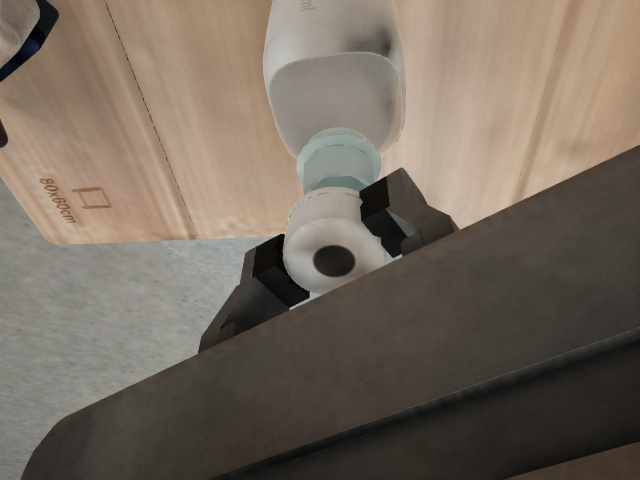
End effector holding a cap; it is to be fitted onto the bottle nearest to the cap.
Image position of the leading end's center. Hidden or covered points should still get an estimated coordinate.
[335, 226]
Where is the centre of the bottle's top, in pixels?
[339, 199]
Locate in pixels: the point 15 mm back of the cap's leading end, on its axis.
[334, 256]
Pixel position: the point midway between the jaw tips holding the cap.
[333, 222]
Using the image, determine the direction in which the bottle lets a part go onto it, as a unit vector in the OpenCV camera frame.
[0.00, -0.77, 0.63]
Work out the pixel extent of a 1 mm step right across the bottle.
2.9
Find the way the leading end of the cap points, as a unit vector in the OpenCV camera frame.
[0.04, -0.63, 0.78]
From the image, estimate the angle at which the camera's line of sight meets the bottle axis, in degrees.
47°
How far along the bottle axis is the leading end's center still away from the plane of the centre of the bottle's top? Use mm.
14.7 mm
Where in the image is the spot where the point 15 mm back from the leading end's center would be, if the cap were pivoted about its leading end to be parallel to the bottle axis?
[336, 263]
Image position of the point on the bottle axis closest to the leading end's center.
[340, 231]
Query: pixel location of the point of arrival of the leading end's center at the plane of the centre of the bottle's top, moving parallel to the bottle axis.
[334, 193]
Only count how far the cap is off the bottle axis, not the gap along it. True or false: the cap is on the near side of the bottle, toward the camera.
True
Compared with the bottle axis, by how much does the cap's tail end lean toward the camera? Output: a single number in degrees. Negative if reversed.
+12
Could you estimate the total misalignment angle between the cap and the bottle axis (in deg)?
12°
